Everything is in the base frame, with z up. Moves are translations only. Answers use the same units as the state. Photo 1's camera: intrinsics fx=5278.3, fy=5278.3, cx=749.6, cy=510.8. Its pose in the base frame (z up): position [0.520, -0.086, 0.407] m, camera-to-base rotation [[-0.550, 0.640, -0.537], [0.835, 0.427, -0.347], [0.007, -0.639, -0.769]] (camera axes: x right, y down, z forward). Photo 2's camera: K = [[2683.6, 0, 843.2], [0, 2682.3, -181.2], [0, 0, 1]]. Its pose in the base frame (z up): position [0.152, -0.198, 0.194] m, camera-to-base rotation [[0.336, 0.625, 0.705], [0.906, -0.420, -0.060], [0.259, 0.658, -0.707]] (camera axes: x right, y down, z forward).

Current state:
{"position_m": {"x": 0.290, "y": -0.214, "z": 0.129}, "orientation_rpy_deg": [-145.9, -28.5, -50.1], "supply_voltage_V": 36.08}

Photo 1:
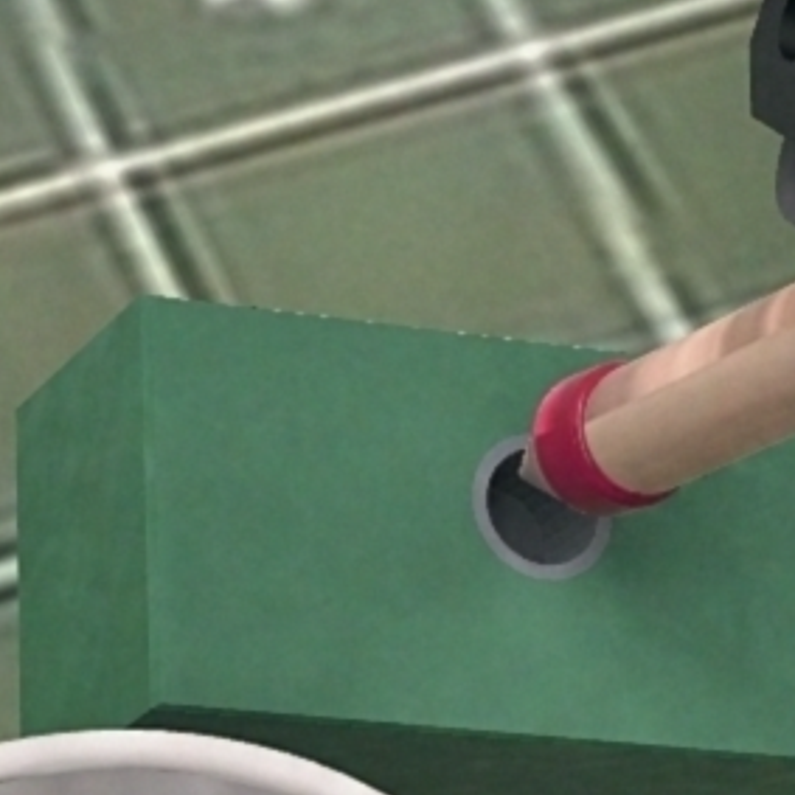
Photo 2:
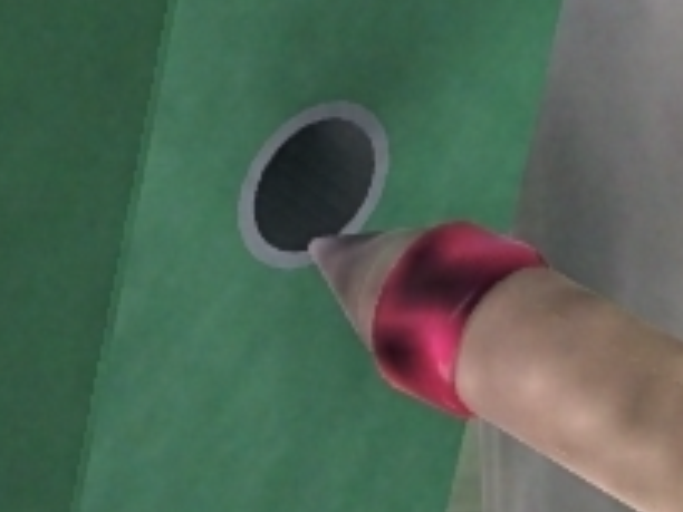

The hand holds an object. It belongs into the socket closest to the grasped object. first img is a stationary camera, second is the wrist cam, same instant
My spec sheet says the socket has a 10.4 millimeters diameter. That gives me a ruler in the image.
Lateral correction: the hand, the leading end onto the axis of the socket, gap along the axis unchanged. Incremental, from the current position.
{"x": -0.001, "y": 0.003, "z": -0.002}

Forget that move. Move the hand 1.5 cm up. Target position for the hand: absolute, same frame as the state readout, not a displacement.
{"x": 0.290, "y": -0.214, "z": 0.144}
